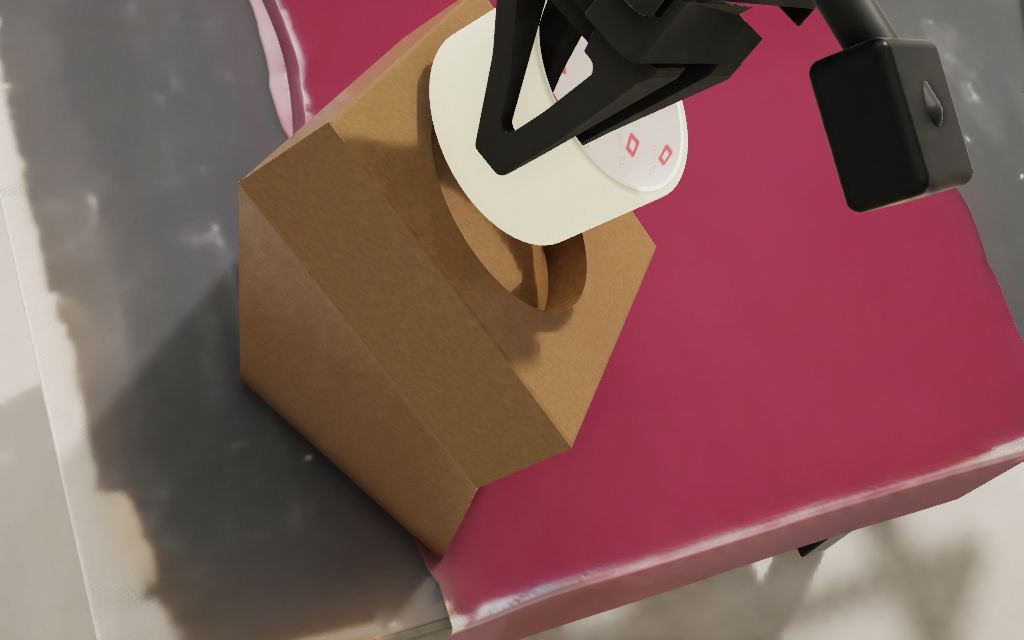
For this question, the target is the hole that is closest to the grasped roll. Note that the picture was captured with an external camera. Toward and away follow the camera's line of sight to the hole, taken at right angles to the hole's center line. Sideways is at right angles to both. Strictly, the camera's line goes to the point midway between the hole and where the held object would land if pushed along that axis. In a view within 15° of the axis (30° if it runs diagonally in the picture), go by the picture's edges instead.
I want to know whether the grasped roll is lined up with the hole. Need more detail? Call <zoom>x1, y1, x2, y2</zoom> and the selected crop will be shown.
<zoom>340, 0, 830, 490</zoom>
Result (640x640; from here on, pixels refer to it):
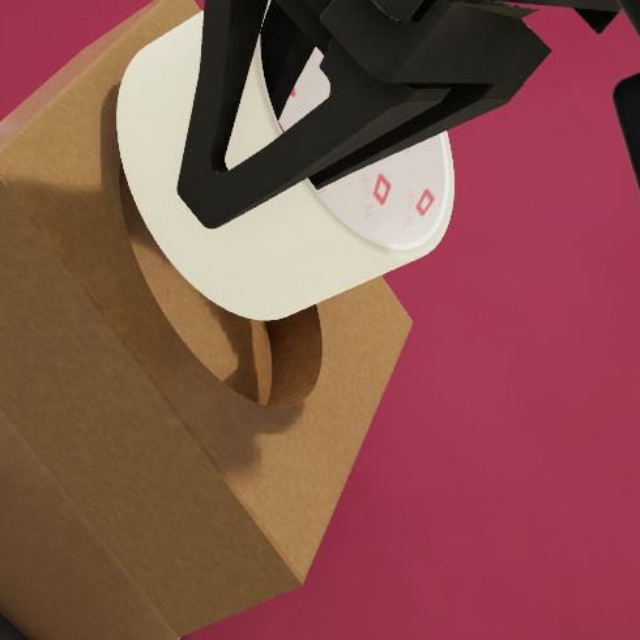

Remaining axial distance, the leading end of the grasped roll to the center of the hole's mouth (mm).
9.4 mm

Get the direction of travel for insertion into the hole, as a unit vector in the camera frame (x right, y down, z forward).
[-0.77, 0.39, 0.50]

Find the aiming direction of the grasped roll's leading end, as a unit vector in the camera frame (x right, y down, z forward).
[-0.72, 0.29, 0.62]

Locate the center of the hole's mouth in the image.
(226, 262)

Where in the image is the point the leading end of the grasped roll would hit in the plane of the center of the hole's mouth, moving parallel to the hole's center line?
(200, 193)

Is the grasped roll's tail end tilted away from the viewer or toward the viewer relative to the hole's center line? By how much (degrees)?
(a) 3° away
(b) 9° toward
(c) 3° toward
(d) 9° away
b

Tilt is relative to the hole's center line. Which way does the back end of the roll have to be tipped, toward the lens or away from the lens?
Away from the lens

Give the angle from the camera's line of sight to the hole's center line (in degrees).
62°

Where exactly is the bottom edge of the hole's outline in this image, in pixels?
(305, 398)
